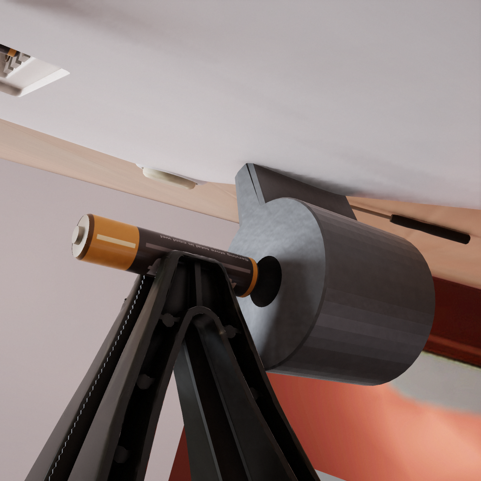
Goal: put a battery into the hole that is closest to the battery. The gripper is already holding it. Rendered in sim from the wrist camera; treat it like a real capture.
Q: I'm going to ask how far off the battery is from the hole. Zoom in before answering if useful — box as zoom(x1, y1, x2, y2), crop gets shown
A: zoom(70, 160, 320, 410)
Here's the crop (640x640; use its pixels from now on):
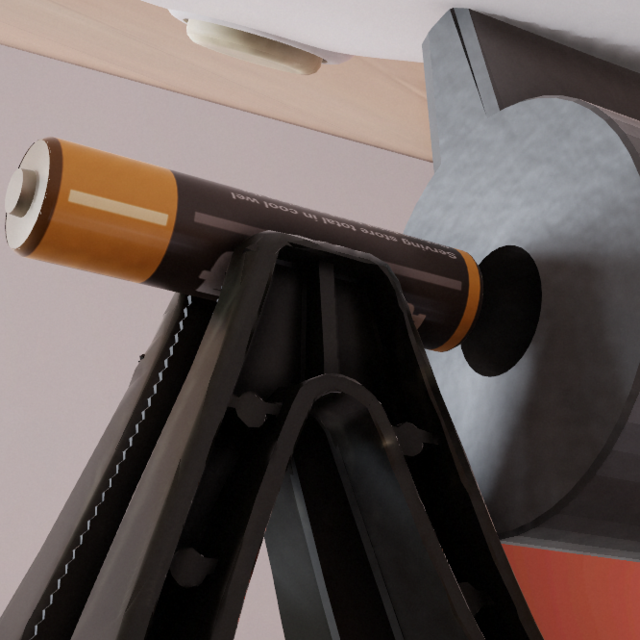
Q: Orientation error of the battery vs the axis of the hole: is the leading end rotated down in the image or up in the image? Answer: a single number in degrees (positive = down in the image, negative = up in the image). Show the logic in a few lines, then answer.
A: Leading end at [455, 302]
30 mm back along its center line: [178, 232]
If it were straight, that would be at [178, 234]
The difference has a component of 1.9 px up in the image
At about 11.56 px/mm, that's 1.9 / 11.56 = 0.2 mm
Its rear end leans asin(0.2 / 30) = 0° that way
Answer: 0
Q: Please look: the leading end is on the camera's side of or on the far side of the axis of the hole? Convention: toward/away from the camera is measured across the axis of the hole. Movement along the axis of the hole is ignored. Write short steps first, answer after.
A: Leading end at [455, 302], hole at [498, 310]
Gap along the axis ≈ 2.9 mm
Pushed straight in, it lands at [479, 308]
Its miss has a component of 19.1 px away from the camera
Scale that way ≈ 5.97 px/mm
Offset = 19.1 / 5.97 = 3.2 mm
Answer: far side
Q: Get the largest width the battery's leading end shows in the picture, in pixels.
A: 104 px
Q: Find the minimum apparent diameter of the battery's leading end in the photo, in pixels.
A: 58 px
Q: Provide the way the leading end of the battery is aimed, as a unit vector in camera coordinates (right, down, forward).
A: [0.81, 0.24, 0.54]
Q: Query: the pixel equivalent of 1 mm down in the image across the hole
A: 10.3
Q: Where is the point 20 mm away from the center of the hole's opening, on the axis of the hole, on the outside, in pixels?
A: [323, 267]
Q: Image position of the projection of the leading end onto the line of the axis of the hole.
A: [474, 304]
